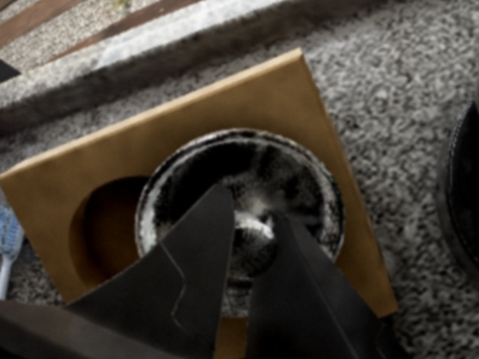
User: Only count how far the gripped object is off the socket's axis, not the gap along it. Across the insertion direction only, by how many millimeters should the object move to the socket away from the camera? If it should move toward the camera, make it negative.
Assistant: +22.6 mm
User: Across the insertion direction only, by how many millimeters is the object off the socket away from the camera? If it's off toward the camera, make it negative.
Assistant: -22.6 mm
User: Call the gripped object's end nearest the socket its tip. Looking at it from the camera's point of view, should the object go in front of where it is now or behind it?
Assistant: behind
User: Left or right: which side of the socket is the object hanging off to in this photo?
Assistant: right
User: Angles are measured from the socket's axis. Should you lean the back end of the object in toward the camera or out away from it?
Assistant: away
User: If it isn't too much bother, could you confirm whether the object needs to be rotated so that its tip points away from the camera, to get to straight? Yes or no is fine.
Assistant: No
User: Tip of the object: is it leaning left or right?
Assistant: Left.
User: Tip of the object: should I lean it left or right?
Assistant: Right.
